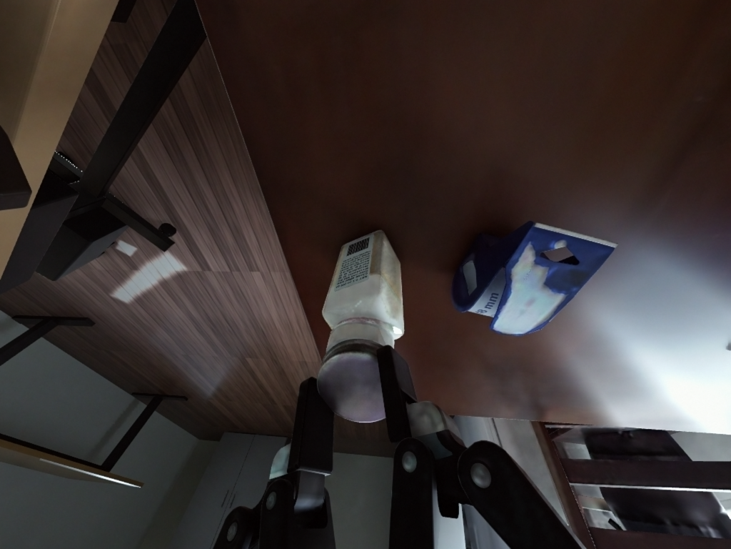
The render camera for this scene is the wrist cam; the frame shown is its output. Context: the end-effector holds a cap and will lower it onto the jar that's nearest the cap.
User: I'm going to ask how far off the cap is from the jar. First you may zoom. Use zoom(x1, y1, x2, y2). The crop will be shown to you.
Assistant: zoom(290, 310, 430, 450)
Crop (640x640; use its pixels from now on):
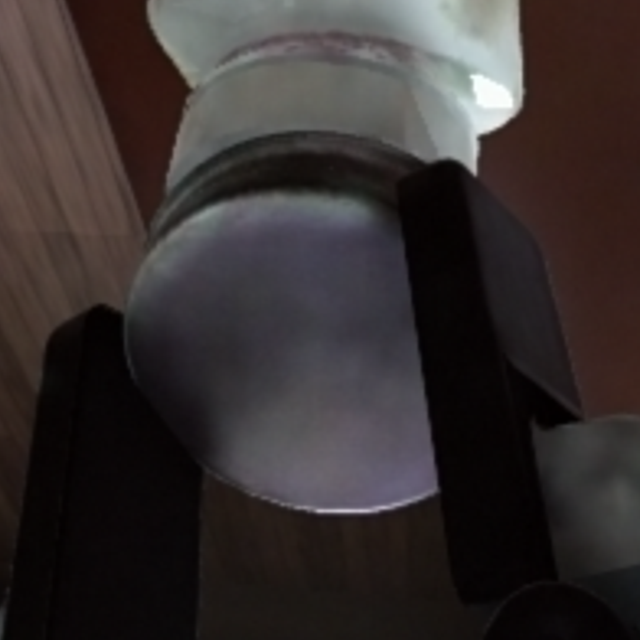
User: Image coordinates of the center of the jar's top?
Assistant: (319, 218)
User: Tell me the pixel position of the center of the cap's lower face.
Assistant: (328, 293)
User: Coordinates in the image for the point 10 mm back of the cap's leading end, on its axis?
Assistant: (313, 360)
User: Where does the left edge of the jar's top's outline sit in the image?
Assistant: (163, 200)
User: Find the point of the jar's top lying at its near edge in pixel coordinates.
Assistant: (328, 125)
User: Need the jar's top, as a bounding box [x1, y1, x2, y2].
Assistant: [165, 124, 475, 297]
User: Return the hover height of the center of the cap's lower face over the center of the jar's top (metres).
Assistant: 0.0092
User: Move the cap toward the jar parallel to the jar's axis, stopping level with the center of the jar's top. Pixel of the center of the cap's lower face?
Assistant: (335, 221)
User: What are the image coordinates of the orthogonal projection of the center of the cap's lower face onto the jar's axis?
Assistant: (310, 290)
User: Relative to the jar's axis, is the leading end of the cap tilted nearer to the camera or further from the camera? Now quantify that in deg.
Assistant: 20.8° further
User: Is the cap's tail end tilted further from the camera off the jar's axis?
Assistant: no
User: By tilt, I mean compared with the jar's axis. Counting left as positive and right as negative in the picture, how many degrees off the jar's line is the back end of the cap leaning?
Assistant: 5.5°
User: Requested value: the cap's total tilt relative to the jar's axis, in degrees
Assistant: 21.5
